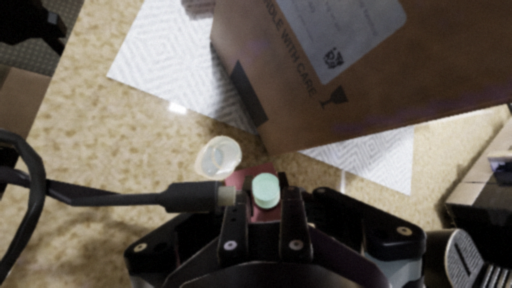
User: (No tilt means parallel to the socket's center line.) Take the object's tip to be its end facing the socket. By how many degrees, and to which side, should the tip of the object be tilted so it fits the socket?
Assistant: 4° to the left

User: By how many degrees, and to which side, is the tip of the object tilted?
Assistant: 4° to the right

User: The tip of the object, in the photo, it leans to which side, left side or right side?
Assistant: right
